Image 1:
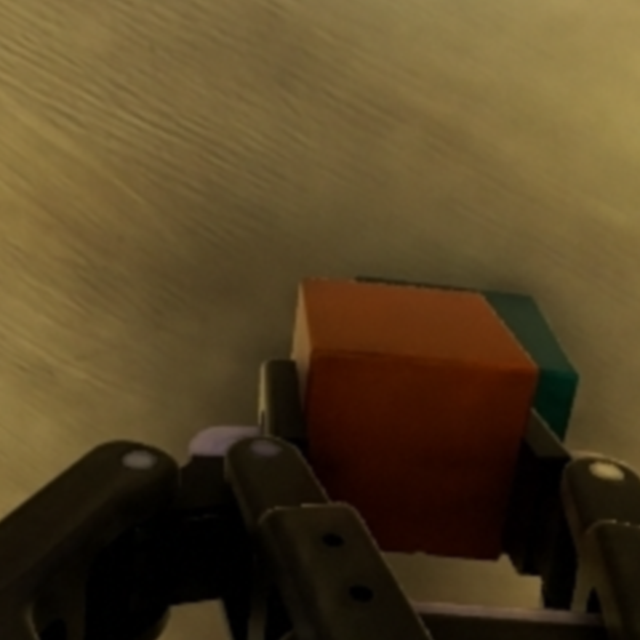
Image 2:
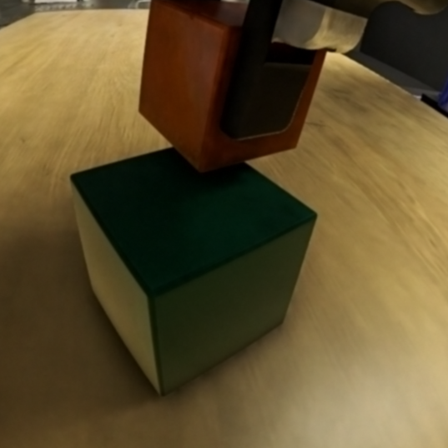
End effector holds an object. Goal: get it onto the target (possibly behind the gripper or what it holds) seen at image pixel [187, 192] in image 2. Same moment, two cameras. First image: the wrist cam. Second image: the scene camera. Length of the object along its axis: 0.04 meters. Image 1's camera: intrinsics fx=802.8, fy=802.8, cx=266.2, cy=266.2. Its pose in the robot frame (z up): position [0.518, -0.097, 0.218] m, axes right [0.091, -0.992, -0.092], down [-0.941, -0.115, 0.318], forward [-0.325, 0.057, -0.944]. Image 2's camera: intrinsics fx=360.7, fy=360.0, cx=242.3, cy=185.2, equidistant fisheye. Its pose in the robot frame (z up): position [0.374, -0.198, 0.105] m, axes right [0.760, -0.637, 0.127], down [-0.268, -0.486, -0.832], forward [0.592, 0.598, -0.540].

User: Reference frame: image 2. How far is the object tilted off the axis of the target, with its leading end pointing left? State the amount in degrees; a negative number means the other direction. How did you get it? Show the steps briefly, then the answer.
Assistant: Leading end at (215, 130)
30 mm back along its center line: (234, 42)
If it were straight, that would be at (225, 40)
The difference has a component of 8.4 px right
At about 3.39 px/mm, that's 8.4 / 3.39 = 2.5 mm
Its tail end leans asin(2.5 / 30) = 5° that way, so its leading end points left
Answer: 5
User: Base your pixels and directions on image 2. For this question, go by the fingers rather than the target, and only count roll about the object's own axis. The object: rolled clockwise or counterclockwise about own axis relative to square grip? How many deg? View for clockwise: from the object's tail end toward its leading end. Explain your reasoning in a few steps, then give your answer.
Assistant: Across its leading end, its midline runs from (164, 139) to (258, 122)
Square in the fingers, that would run from (164, 140) to (258, 122)
So it's rolled about 1° clockwise
Answer: 1° clockwise
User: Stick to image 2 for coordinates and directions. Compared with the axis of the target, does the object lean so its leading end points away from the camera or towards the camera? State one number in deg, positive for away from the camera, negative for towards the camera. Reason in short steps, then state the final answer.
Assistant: Leading end at (215, 130)
30 mm back along its center line: (234, 42)
If it were straight, that would be at (225, 40)
The difference has a component of 0.8 px towards the camera
At about 0.6 px/mm, that's 0.8 / 0.6 = 1.3 mm
Its tail end leans asin(1.3 / 30) = 2° that way, so its leading end points away from the camera
Answer: 2
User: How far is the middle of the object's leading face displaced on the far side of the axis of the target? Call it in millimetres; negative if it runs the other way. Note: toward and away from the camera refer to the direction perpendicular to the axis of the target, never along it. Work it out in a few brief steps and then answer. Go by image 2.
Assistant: Image 2: leading end at (215, 130), target at (187, 192)
Image 1: leading end at (379, 366), target at (450, 458)
Let g be the gap along the axis, d the offset away from image 2's camera, and s the offset to the right in image 2
s ≈ 6.7 mm
In image 2 it looks 20.9 mm out along the axis: 0.82 g + 0.57 d - 0.02 s = 20.9
In image 1 it looks -21.9 mm out along the axis: 0.54 g - 0.71 d - 0.46 s = -21.9
Solving: g = 4.7 mm, d = 30.1 mm
Answer: 30.1
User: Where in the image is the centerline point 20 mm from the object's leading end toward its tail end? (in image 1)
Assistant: (392, 408)
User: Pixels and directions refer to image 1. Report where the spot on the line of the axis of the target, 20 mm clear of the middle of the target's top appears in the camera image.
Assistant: (462, 510)
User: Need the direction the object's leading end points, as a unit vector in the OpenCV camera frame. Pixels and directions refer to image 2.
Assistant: [-0.21, 0.80, 0.57]
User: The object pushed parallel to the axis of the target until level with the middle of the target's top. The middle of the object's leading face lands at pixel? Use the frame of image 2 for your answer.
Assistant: (214, 142)
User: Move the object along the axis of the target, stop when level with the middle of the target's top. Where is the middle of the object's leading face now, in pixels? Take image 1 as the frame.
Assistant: (378, 357)
